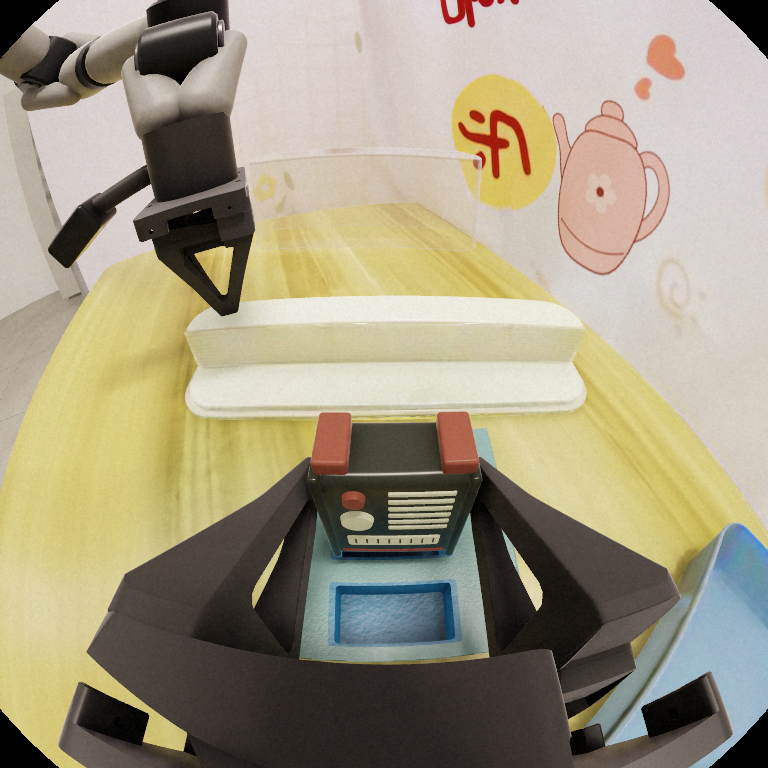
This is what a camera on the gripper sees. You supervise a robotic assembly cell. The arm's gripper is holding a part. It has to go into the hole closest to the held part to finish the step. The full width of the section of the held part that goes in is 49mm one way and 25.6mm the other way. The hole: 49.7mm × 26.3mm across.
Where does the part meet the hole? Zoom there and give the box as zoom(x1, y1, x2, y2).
zoom(270, 400, 470, 600)
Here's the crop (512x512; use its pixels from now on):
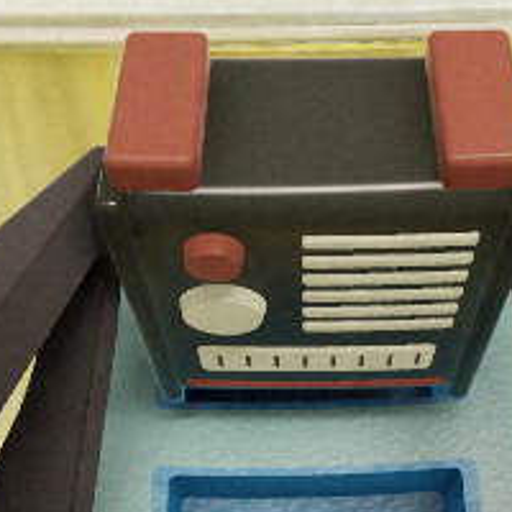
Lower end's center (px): [314, 337]
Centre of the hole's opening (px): [311, 333]
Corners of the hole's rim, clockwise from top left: [177, 270], [439, 265], [453, 394], [171, 401]
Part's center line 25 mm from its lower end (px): [316, 266]
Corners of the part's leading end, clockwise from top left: [176, 272], [451, 271], [465, 400], [165, 402]
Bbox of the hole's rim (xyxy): [171, 265, 453, 401]
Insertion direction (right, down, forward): [-0.01, 0.71, 0.70]
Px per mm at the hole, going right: 5.5
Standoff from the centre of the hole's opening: 0.0121 m
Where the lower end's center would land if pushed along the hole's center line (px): [312, 360]
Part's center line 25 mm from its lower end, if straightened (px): [319, 276]

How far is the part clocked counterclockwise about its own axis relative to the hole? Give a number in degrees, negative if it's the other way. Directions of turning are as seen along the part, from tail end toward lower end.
-1

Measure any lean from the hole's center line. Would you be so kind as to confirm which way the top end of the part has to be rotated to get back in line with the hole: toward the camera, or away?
Toward

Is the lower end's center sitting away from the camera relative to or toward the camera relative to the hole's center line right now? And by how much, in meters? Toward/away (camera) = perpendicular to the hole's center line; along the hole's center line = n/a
0.0053 m toward

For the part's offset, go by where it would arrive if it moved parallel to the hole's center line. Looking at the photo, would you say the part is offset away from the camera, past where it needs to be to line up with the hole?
No

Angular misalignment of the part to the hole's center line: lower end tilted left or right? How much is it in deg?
1 degree right
